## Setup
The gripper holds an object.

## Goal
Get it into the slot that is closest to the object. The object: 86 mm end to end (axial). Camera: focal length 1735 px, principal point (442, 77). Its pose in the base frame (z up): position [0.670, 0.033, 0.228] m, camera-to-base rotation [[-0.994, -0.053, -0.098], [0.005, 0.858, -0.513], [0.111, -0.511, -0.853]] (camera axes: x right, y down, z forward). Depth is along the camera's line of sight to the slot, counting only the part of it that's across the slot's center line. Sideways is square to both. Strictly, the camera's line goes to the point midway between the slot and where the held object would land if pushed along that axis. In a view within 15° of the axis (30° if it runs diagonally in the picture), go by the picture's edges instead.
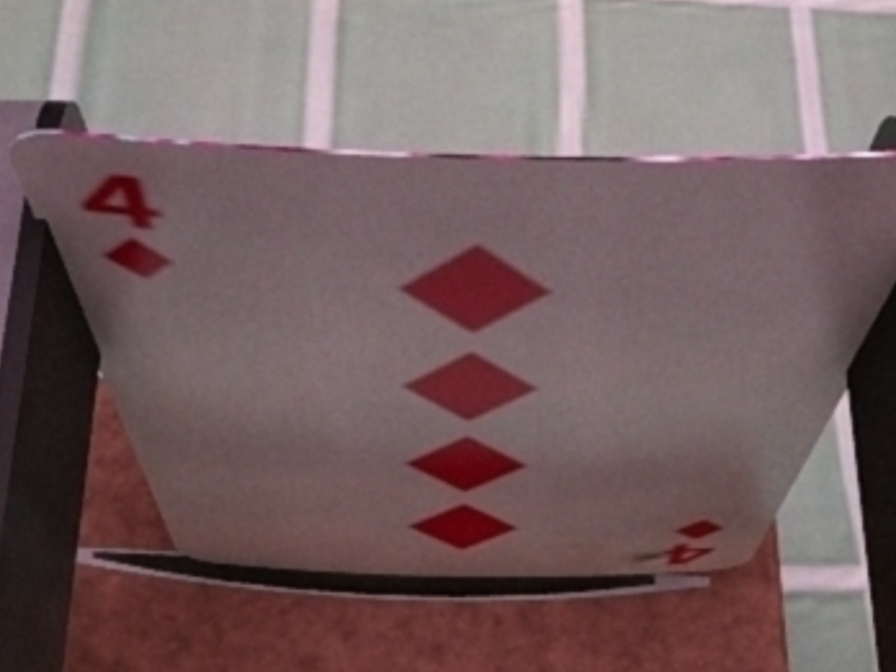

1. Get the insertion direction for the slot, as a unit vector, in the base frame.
[0.00, 0.00, -1.00]
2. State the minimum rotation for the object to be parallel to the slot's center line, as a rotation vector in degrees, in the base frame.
[-1, -6, 0]
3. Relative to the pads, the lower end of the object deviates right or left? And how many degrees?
0°
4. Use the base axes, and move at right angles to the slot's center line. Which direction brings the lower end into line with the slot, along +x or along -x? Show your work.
Move right ≈ -7.8 mm, along [-0.94, 0.35, 0.00]
Move to the far side ≈ -2.5 mm, along [-0.35, -0.94, 0.00]
x: -7.8 × -0.94 + -2.5 × -0.35 = 8.2 mm
=> +x
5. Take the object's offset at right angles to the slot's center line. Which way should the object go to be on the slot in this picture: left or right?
left
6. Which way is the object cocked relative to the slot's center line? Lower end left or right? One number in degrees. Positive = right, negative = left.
6
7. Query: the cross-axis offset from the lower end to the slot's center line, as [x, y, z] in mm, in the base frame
[8.2, -0.4, 0.0]
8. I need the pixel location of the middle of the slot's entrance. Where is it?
(377, 579)
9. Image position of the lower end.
(463, 569)
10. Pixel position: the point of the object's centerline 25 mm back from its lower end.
(468, 489)
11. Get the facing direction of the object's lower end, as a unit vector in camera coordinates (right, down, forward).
[0.00, 0.52, 0.85]
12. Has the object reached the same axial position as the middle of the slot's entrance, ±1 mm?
no
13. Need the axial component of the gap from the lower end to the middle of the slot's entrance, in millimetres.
6.3 mm
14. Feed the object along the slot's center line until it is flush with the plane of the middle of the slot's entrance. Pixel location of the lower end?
(456, 585)
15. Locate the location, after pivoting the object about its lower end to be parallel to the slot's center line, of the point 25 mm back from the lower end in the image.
(498, 492)
